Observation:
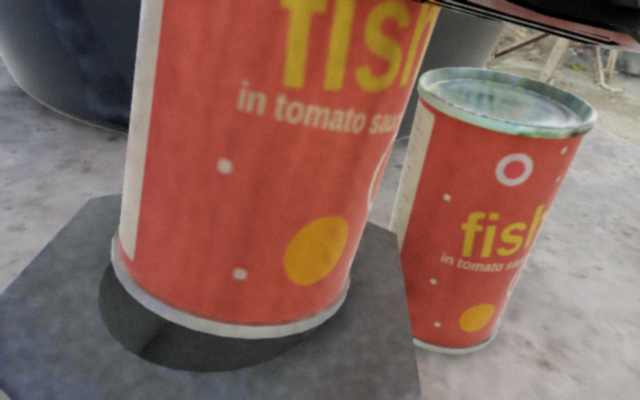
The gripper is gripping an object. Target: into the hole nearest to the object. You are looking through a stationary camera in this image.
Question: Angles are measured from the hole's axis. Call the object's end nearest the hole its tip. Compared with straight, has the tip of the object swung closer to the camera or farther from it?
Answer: closer
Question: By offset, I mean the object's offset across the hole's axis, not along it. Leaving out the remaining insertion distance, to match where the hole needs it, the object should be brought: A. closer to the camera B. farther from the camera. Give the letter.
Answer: B
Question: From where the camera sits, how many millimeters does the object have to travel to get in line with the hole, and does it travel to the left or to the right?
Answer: 3.4 mm, to the left
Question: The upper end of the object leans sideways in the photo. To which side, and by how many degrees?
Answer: Right, 11°
